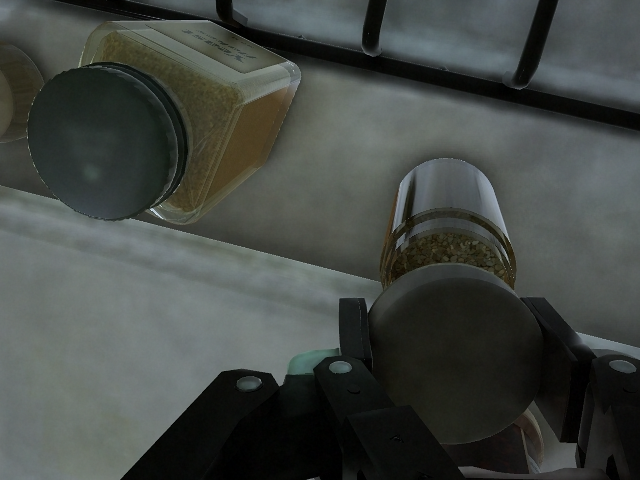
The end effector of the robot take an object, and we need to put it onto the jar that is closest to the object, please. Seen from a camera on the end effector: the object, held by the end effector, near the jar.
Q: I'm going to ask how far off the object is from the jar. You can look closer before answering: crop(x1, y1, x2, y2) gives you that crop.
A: crop(320, 180, 600, 460)
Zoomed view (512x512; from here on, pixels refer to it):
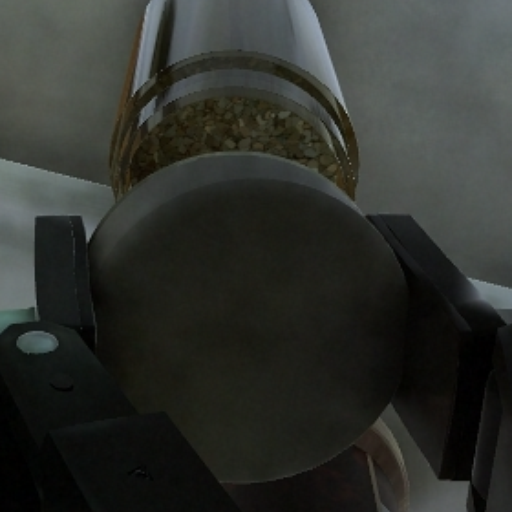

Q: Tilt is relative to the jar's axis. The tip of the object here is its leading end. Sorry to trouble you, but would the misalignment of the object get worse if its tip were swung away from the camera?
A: Yes

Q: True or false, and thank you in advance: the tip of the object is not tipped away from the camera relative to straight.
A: False

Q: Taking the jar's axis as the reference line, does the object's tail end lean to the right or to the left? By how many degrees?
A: 11 deg right

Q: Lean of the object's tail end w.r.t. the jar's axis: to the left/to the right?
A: Right

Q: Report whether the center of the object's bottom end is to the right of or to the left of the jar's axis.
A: Left

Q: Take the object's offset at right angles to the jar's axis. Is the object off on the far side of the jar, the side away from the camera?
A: Yes

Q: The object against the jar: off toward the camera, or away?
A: away
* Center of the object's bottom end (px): [228, 298]
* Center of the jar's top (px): [232, 198]
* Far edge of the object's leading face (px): [235, 436]
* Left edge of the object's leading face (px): [74, 308]
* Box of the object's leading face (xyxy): [74, 149, 383, 437]
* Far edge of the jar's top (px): [235, 302]
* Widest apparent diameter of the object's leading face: 311 px
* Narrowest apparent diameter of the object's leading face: 284 px
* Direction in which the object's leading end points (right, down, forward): [0.01, -0.23, 0.97]
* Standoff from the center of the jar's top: 24 mm
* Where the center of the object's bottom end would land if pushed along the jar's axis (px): [227, 224]
